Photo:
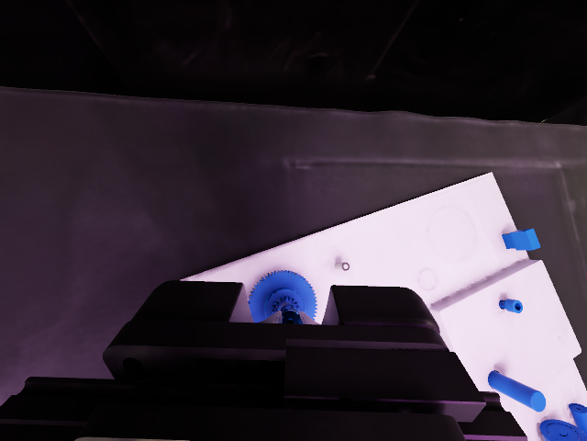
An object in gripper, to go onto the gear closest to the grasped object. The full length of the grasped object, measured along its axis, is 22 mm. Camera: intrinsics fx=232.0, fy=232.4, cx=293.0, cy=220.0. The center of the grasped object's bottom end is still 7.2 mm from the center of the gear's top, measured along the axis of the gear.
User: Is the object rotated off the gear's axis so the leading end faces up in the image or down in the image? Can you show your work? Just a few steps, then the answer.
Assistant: Leading end at (290, 318)
20 mm back along its center line: (290, 322)
If it were straight, that would be at (296, 326)
The difference has a component of 4.5 px up in the image
At about 1.69 px/mm, that's 4.5 / 1.69 = 2.7 mm
Its tail end leans asin(2.7 / 20) = 8° that way, so its leading end points down in the image
Answer: Down
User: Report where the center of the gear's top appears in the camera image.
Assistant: (289, 315)
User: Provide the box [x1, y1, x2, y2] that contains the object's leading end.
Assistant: [280, 307, 301, 329]
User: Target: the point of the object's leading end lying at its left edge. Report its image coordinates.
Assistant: (280, 318)
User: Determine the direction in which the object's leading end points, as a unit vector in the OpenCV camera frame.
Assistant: [0.01, 0.29, 0.96]
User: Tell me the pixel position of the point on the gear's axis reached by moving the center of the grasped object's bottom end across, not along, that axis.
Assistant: (290, 317)
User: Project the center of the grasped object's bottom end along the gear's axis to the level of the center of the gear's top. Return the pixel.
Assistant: (289, 316)
